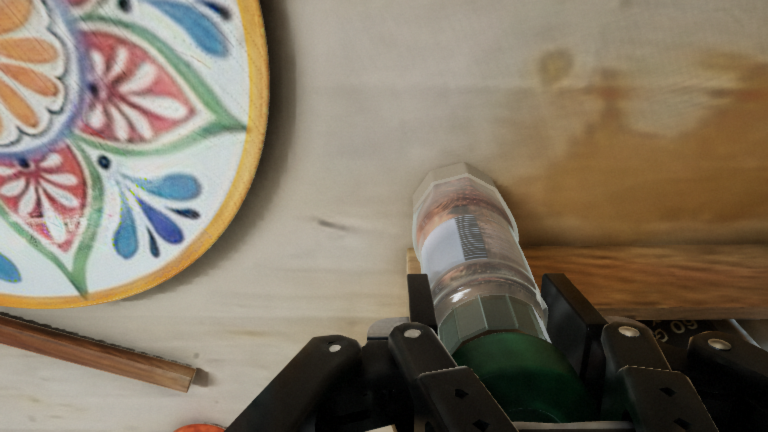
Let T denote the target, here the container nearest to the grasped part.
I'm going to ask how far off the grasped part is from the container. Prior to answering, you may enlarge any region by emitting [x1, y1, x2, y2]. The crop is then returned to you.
[390, 192, 630, 432]
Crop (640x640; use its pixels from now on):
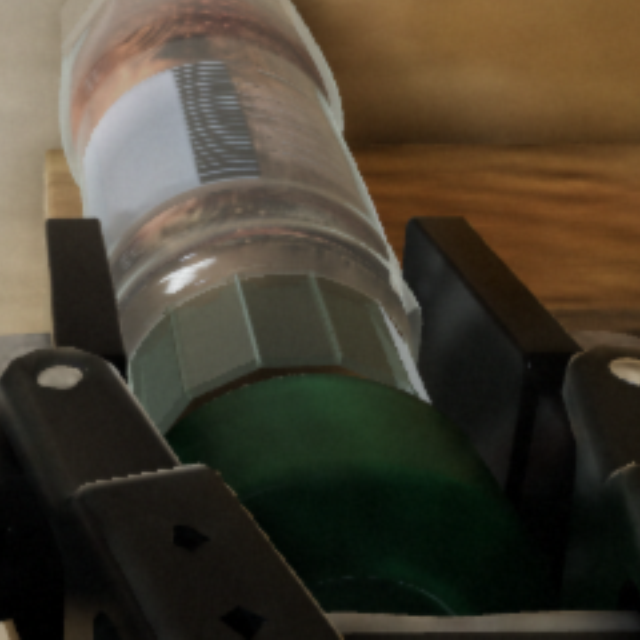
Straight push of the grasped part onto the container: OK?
No. Tilt the grasped part's tail end 9.0 deg to the far side, pivoting on its leading end. Shift the grasped part 1.8 mm to the far side. Then guide it straight on.
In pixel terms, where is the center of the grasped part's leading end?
(305, 534)
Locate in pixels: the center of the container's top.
(290, 470)
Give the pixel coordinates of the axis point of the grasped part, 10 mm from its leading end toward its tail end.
(327, 603)
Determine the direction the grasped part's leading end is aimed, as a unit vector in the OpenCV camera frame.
[0.02, -0.33, 0.94]
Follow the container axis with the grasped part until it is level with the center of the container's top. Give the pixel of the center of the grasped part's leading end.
(285, 460)
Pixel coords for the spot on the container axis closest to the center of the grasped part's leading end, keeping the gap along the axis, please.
(310, 545)
